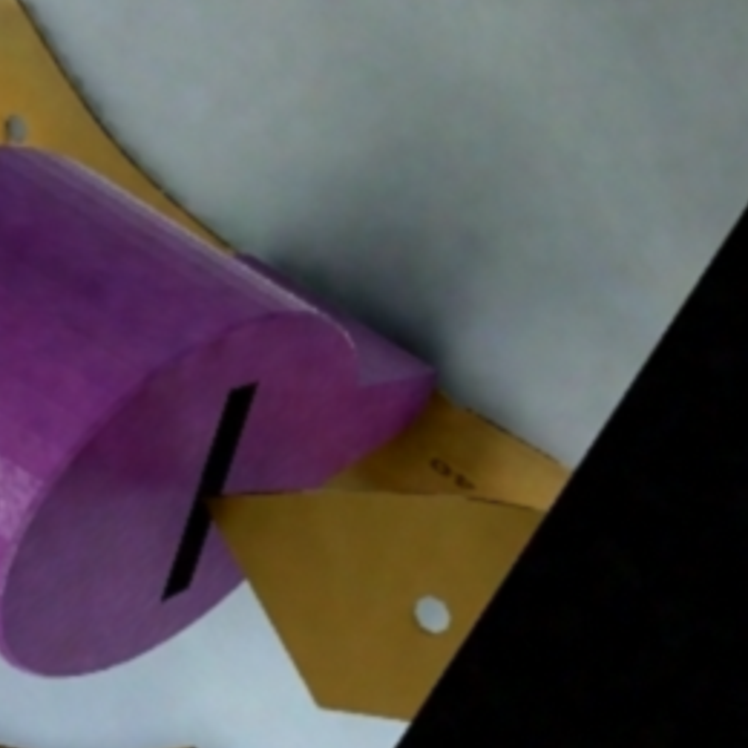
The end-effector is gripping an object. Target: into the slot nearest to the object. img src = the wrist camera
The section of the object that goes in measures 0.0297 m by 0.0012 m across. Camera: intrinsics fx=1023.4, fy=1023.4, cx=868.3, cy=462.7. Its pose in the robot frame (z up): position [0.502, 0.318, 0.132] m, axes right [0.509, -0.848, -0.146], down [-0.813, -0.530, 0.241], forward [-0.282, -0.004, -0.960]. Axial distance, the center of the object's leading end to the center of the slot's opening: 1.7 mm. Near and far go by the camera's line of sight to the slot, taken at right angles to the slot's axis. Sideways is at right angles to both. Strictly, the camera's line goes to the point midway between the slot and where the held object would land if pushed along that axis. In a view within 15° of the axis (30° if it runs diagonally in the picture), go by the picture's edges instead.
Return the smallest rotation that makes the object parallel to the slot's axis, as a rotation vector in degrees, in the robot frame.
[0, 0, 1]

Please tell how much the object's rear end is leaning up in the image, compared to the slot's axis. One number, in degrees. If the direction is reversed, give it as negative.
-1

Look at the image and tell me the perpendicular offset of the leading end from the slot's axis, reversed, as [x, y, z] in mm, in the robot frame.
[-2.1, 0.0, -3.3]

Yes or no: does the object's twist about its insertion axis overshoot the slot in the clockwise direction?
Yes

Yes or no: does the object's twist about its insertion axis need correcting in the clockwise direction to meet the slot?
No

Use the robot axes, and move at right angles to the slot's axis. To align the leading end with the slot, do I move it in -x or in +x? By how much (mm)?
-x, 2.1 mm

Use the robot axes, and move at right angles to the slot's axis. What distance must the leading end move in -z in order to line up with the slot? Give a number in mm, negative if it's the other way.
3.3

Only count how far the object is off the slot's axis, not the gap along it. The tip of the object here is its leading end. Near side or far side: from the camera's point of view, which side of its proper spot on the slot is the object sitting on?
Near side

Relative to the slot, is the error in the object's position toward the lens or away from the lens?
Toward the lens

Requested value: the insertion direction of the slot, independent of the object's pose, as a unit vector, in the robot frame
[0.00, 1.00, 0.00]
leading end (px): (204, 495)
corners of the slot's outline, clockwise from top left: (229, 390), (258, 381), (189, 587), (160, 602)
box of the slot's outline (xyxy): [160, 381, 258, 602]
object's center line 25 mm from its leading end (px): (382, 609)
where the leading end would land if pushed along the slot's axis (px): (193, 488)
